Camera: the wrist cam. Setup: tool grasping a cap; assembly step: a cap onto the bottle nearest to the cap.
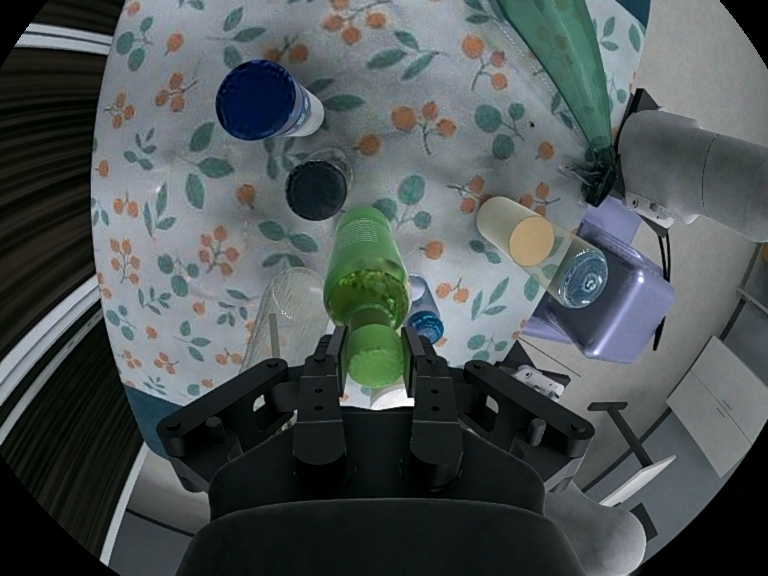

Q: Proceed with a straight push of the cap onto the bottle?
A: Not yet. Move the cap 1.7 mm to the left and 4.7 mm further from the camera. Then slide it straight on.
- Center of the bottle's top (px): [371, 343]
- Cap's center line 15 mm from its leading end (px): [375, 365]
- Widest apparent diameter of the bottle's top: 46 px
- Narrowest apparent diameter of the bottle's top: 35 px
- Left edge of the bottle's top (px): [348, 345]
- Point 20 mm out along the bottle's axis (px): [373, 367]
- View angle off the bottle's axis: 39.2 deg
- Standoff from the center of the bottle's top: 8.0 mm
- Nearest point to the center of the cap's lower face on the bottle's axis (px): [371, 352]
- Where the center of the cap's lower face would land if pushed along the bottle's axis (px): [373, 336]
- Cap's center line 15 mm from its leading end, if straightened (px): [376, 364]
